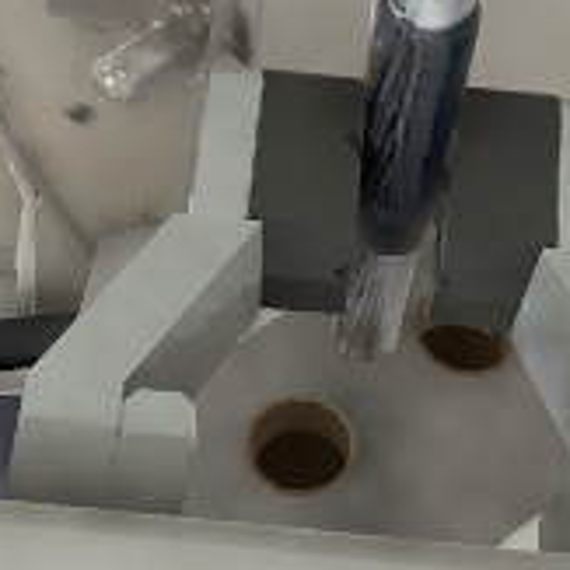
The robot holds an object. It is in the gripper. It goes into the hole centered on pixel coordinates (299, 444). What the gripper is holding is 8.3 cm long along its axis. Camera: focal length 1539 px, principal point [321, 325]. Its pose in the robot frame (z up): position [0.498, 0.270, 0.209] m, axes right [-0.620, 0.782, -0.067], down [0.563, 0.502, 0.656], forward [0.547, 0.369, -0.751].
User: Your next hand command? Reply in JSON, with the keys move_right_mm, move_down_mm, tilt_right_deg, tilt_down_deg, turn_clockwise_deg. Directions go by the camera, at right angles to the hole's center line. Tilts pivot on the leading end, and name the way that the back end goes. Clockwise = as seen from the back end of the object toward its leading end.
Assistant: {"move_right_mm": -7.9, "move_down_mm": 10.2, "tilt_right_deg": -2, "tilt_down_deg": 8, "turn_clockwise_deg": 0}
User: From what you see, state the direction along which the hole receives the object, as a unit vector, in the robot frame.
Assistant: [0.69, 0.49, -0.53]
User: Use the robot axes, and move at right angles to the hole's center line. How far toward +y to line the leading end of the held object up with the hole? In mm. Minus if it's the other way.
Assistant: -2.4
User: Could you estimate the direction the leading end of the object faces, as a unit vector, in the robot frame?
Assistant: [0.75, 0.52, -0.41]
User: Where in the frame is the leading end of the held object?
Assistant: [364, 337]
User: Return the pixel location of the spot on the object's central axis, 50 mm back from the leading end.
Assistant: [395, 114]
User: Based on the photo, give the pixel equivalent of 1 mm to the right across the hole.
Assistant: 7.8
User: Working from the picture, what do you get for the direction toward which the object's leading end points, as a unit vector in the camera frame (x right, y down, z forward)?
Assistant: [-0.03, 0.42, 0.91]
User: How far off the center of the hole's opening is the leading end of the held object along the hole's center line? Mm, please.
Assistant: Can't tell exactly when looking along the axis: about 5 to 26 mm. A look from the side would help.
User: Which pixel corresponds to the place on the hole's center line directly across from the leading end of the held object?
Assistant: [298, 419]
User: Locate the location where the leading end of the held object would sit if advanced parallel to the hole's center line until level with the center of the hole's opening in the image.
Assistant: [360, 368]
